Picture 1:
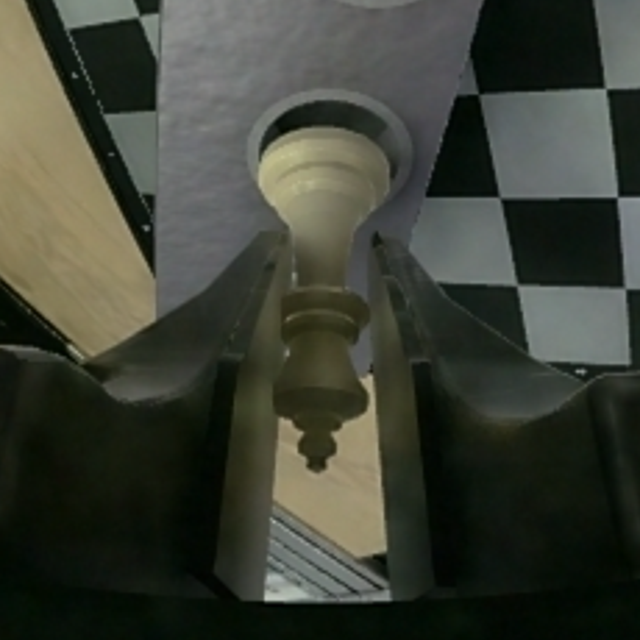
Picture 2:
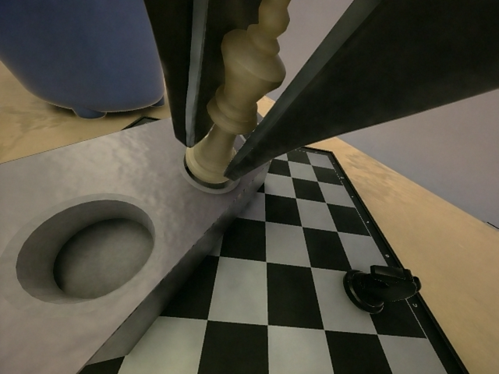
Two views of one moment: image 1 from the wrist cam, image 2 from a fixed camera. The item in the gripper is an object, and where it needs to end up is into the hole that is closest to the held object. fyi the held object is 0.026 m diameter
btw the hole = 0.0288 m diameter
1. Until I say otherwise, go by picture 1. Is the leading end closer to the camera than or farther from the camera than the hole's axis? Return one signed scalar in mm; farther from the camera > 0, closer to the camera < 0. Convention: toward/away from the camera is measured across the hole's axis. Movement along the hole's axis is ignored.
0
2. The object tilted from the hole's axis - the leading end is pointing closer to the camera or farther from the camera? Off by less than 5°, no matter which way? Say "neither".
closer
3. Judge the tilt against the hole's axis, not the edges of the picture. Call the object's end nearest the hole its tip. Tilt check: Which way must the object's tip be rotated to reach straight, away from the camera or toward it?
The tip must be rotated 10° away from the camera.
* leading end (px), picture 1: [324, 169]
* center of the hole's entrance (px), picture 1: [329, 157]
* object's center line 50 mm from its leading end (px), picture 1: [318, 405]
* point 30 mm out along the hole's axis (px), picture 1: [326, 267]
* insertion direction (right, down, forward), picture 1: [-0.01, -0.61, 0.79]
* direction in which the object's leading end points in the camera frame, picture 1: [-0.01, -0.75, 0.67]
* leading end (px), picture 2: [212, 160]
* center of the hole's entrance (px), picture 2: [212, 165]
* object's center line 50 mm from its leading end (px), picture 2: [257, 56]
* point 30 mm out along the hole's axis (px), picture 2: [236, 120]
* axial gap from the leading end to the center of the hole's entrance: 3 mm
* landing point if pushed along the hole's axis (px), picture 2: [210, 164]
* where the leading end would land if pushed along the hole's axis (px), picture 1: [324, 158]
